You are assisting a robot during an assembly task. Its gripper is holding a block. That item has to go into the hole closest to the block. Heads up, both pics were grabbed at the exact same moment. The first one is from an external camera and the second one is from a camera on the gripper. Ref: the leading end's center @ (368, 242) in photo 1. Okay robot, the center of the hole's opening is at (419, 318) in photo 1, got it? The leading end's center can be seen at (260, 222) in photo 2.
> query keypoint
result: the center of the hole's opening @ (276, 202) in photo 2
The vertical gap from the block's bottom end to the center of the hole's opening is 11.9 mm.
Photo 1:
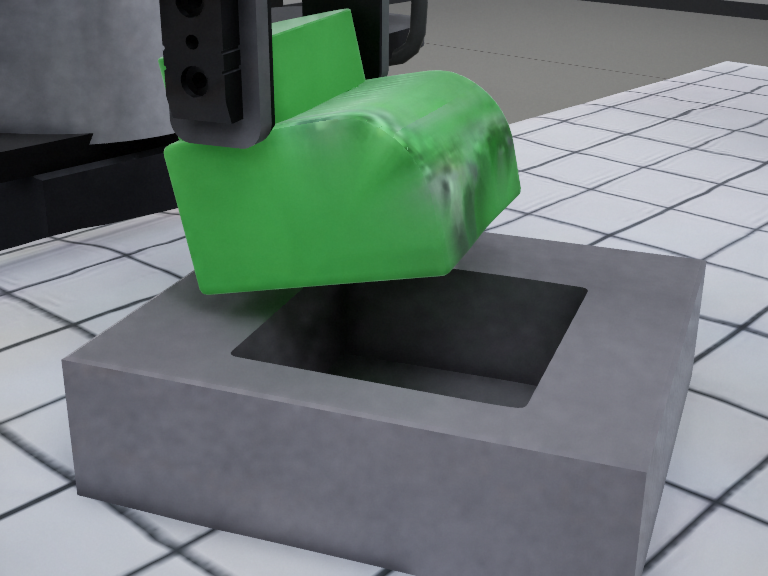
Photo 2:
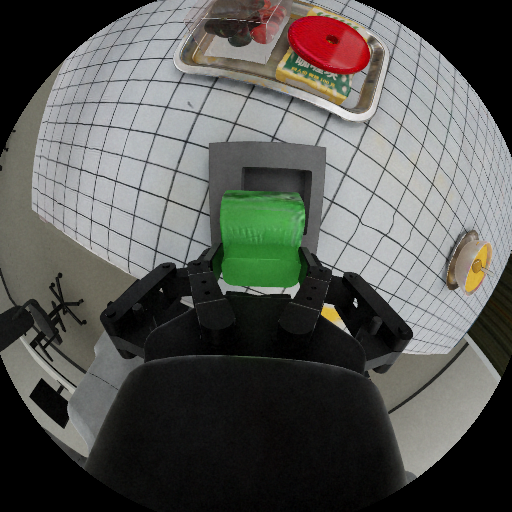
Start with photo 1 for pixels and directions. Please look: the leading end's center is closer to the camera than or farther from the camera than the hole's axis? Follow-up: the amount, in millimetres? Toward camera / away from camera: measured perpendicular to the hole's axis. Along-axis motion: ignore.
farther, 19.5 mm
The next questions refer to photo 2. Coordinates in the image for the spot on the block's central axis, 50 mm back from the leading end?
(259, 253)
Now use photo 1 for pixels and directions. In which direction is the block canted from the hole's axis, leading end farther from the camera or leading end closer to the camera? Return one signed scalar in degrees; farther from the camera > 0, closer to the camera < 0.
-5
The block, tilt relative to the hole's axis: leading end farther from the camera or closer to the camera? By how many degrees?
closer, 5°
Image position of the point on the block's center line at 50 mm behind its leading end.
(324, 41)
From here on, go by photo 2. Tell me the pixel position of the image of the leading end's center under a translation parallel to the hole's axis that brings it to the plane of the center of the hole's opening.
(261, 219)
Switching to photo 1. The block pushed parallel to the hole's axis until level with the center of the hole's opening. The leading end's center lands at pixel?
(368, 286)
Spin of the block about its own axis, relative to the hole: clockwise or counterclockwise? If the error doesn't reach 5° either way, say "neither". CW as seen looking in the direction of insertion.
neither
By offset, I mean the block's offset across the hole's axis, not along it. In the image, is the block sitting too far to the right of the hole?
No
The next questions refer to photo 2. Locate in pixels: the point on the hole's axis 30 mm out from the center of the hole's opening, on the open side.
(278, 206)
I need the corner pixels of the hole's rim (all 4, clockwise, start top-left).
(241, 166), (312, 170), (306, 236), (240, 233)
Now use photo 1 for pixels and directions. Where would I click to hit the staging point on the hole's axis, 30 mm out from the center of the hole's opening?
(421, 197)
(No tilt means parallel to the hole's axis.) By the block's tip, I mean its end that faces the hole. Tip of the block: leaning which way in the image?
Right
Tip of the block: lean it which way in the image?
Left
